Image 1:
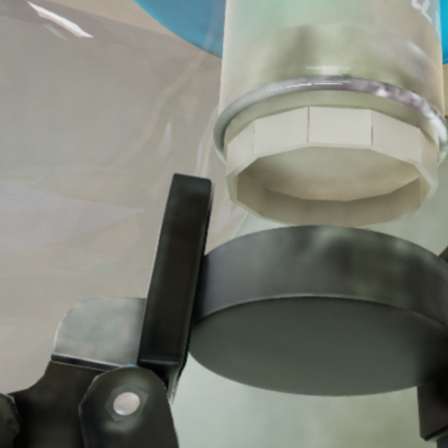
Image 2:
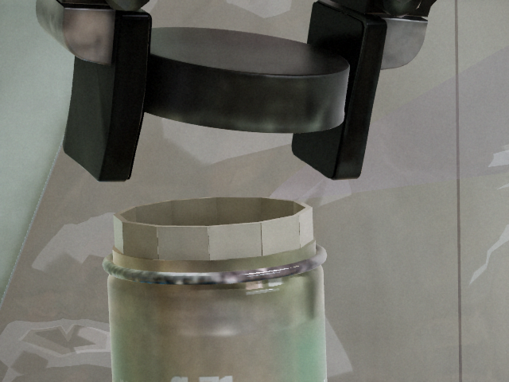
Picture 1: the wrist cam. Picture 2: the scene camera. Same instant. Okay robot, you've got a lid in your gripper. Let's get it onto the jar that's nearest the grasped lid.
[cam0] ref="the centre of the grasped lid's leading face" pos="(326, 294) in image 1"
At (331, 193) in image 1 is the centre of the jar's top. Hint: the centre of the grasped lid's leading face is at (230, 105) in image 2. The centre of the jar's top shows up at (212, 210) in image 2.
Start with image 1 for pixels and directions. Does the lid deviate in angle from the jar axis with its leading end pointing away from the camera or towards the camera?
Away
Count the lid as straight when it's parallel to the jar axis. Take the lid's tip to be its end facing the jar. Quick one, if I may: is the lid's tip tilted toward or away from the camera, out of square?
Away
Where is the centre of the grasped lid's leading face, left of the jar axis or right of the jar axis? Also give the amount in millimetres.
Left, 0.8 mm
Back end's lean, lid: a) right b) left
b
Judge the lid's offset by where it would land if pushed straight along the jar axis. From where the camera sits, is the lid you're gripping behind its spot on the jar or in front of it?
In front
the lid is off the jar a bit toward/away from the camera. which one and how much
toward, 6.0 mm
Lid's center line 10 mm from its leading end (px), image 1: (324, 344)
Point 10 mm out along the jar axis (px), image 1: (331, 238)
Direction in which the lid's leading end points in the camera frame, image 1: [0.02, -0.89, 0.46]
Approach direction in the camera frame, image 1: [0.00, -0.96, 0.28]
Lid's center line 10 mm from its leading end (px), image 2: (235, 60)
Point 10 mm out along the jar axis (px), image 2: (210, 166)
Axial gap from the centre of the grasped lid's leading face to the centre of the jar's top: 23.6 mm
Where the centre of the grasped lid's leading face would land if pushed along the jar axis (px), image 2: (234, 212)
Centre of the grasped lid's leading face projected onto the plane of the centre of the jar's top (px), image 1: (327, 181)
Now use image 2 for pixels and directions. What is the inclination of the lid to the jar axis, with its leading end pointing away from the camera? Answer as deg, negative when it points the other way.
6
